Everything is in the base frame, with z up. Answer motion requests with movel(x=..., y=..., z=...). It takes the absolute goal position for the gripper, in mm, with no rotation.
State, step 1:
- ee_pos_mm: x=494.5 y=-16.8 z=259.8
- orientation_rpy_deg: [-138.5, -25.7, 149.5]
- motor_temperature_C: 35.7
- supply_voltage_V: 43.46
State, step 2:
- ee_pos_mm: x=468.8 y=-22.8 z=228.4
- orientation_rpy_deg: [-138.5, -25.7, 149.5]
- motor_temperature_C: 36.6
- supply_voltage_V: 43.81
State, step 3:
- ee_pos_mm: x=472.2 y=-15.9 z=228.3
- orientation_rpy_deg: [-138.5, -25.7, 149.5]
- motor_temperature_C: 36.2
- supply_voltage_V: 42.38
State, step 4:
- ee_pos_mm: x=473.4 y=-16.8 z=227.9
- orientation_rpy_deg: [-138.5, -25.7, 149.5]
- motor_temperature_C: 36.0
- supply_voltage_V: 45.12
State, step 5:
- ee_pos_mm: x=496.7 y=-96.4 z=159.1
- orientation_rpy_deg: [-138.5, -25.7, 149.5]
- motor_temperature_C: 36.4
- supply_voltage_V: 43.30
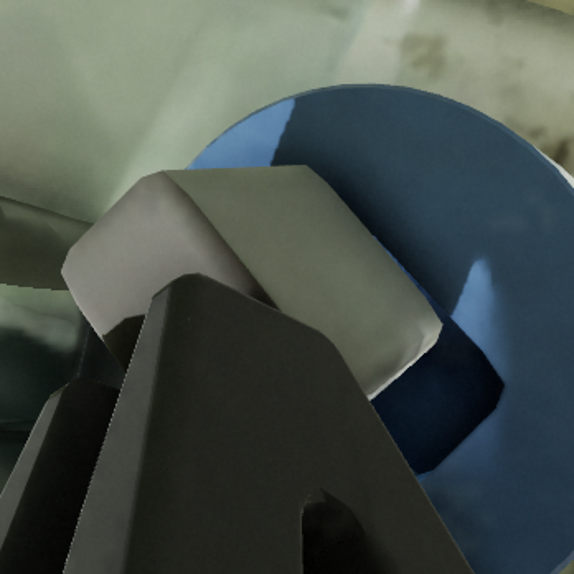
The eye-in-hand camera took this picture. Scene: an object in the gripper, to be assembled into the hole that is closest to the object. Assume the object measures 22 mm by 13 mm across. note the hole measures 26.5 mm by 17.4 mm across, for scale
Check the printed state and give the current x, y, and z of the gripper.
x=496.7 y=-96.4 z=159.1
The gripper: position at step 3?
x=472.2 y=-15.9 z=228.3
